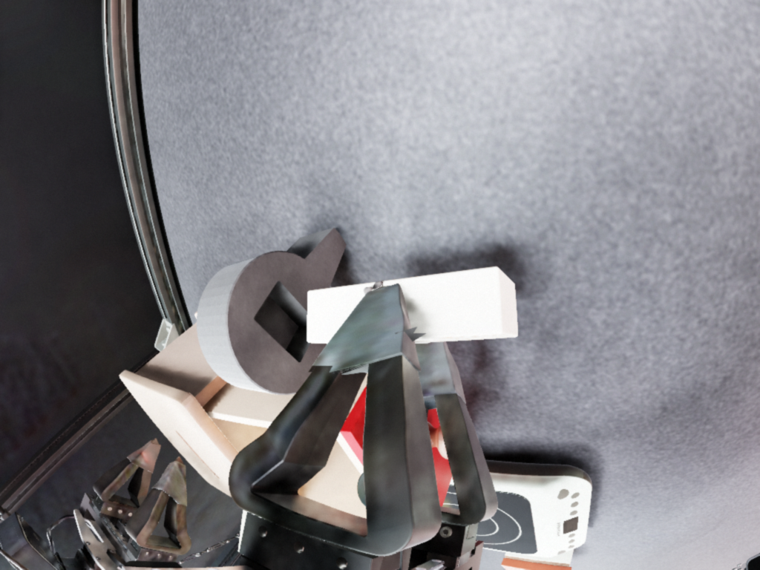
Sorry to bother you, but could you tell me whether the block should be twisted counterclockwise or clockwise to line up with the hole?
Clockwise

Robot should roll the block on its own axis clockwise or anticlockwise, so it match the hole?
clockwise

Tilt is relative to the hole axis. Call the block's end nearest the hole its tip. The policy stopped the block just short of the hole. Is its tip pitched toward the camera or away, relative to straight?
Its tip is pitched toward the camera.

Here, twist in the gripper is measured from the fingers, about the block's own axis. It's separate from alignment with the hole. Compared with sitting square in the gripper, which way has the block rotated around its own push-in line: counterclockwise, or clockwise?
It has rotated counterclockwise, by 19 degrees.
